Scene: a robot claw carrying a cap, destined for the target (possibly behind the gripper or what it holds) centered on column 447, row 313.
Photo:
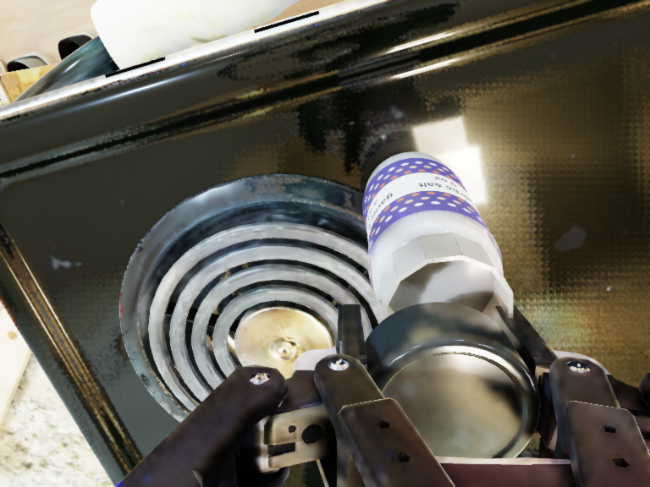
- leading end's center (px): (434,368)
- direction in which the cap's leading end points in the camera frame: [0.02, -0.35, 0.94]
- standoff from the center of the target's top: 10.9 mm
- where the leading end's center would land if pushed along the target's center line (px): (429,346)
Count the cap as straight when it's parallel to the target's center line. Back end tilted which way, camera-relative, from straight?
Toward the camera.
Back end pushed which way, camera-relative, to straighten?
Away from the camera.
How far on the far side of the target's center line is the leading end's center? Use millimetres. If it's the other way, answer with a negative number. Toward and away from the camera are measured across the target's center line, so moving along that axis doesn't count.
9.9
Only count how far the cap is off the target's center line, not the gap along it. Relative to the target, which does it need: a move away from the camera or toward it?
toward
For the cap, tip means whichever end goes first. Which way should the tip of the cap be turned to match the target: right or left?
Right
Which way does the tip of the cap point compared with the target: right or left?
Left
